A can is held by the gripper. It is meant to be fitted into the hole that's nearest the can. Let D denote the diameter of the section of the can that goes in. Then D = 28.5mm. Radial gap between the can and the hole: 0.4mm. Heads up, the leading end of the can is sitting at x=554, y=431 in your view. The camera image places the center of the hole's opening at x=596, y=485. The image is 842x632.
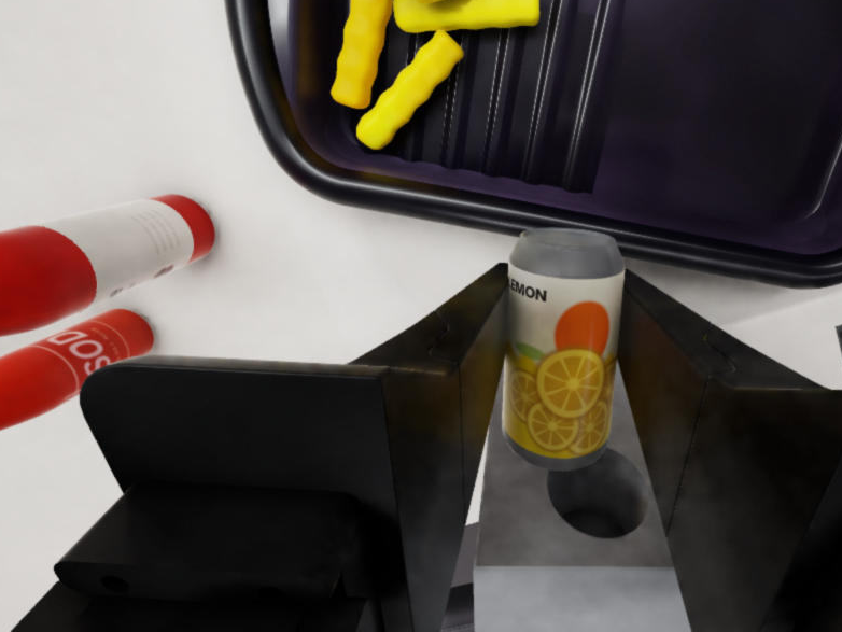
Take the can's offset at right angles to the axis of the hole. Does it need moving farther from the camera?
Yes.
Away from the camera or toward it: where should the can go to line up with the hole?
Away from it
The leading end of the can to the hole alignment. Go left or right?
Right
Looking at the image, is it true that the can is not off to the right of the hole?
Yes
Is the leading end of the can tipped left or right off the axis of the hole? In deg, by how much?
0°
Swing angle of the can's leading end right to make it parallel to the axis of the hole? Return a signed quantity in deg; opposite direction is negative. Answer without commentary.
0
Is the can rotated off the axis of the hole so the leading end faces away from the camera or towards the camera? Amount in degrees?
Towards, 7°
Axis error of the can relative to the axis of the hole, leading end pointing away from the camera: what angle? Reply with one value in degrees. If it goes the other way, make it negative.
-7
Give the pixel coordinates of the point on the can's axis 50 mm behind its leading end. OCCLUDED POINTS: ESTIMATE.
x=566, y=246
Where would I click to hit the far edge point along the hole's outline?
x=597, y=444
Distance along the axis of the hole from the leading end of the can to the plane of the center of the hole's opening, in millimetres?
23.2 mm
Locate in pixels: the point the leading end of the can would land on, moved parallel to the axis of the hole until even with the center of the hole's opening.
x=551, y=498
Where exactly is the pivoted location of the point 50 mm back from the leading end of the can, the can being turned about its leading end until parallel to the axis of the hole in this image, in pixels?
x=563, y=253
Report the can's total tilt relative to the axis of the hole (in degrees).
7°
